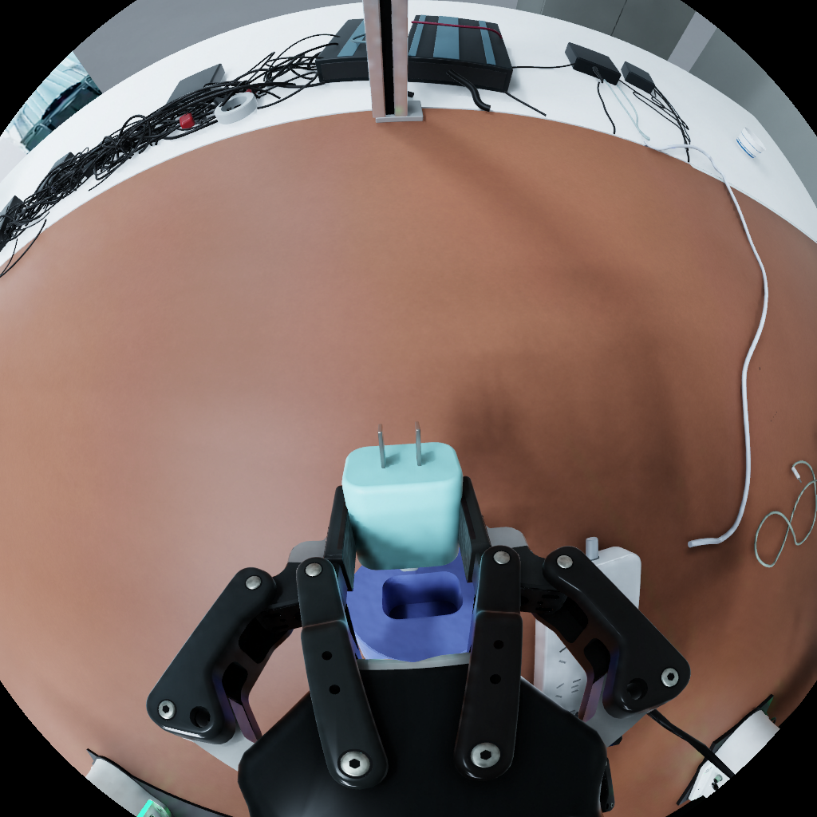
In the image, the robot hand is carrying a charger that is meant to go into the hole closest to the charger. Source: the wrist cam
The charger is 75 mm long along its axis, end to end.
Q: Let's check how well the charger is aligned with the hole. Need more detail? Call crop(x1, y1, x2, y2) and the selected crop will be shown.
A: crop(230, 410, 560, 740)
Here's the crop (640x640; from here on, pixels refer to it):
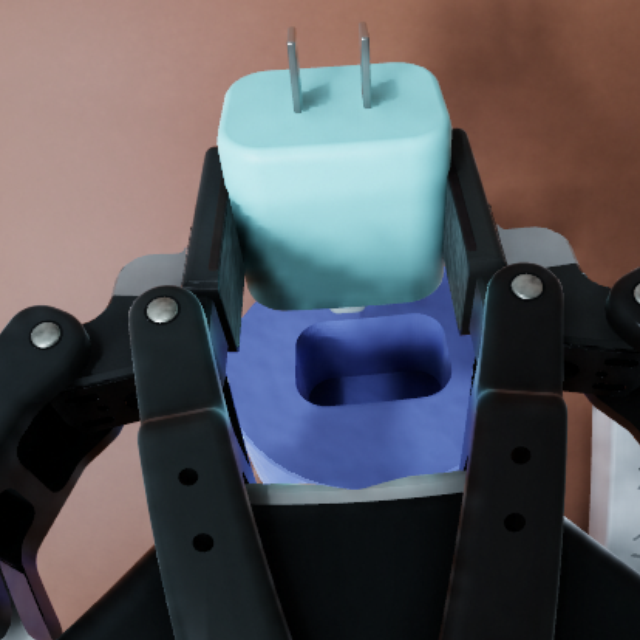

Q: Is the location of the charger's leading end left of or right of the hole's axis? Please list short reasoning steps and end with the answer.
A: Leading end at (347, 306), hole at (371, 358)
Gap along the axis ≈ 37.6 mm
Pushed straight in, it lands at (357, 385)
Its miss has a component of 17.2 px left
Scale that way ≈ 3.54 px/mm
Offset = 17.2 / 3.54 = 4.9 mm
=> Left

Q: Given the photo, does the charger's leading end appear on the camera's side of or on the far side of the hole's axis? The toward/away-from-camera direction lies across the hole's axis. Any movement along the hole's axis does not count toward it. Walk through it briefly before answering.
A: Leading end at (347, 306), hole at (371, 358)
Gap along the axis ≈ 37.6 mm
Pushed straight in, it lands at (357, 385)
Its miss has a component of 25.9 px towards the camera
Scale that way ≈ 2.82 px/mm
Offset = 25.9 / 2.82 = 9.2 mm
=> Camera's side

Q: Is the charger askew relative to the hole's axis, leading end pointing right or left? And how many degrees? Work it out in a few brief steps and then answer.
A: Leading end at (347, 306)
50 mm back along its center line: (335, 143)
If it were straight, that would be at (328, 145)
The difference has a component of 6.5 px right
At about 5.18 px/mm, that's 6.5 / 5.18 = 1.3 mm
Its tail end leans asin(1.3 / 50) = 1° that way, so its leading end points left
=> 1° left

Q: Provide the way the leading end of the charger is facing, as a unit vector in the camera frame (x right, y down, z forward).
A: [0.05, 0.91, 0.41]
